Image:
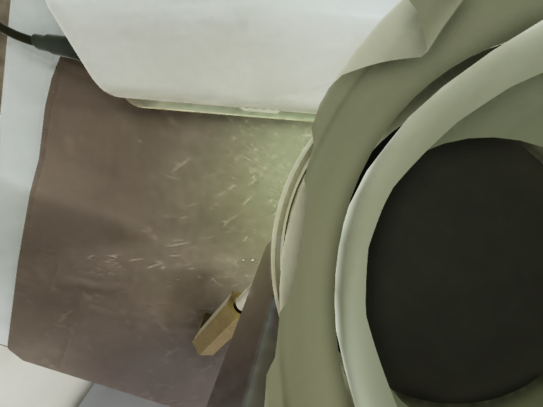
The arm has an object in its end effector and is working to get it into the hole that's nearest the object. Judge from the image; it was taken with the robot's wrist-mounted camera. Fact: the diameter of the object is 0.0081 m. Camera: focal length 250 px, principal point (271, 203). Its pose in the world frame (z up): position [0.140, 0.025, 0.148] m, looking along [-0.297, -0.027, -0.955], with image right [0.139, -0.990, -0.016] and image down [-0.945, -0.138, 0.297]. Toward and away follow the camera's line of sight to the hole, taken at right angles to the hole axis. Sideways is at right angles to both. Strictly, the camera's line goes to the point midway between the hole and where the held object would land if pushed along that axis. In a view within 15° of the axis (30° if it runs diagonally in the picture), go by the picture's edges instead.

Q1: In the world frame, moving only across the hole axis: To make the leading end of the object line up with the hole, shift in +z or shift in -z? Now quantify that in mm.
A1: -z, 4.1 mm
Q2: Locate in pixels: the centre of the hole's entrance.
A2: (241, 305)
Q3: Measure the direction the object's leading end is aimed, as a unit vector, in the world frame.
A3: [-0.87, 0.41, -0.26]
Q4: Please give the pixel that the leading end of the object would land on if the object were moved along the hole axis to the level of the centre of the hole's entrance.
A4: (236, 310)
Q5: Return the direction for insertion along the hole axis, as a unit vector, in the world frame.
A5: [-0.87, 0.40, -0.28]
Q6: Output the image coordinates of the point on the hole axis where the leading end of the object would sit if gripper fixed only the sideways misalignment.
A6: (247, 299)
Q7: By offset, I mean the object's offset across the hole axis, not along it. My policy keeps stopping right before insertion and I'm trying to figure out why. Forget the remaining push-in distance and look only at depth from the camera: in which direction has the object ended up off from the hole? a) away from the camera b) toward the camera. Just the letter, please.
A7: b
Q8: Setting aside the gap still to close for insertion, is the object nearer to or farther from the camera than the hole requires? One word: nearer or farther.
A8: nearer
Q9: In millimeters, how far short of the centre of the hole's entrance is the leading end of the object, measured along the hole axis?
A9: 6.4 mm
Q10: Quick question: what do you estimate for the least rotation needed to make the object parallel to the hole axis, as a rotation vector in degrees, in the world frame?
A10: [-1, -1, 0]
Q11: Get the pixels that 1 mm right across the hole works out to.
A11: 1.9
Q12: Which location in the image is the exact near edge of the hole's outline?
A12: (236, 310)
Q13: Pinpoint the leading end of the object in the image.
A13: (241, 304)
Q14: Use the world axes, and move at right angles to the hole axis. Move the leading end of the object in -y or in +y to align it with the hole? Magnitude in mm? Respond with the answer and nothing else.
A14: -y, 2.2 mm
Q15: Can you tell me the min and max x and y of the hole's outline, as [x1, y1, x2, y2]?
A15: [233, 296, 249, 314]
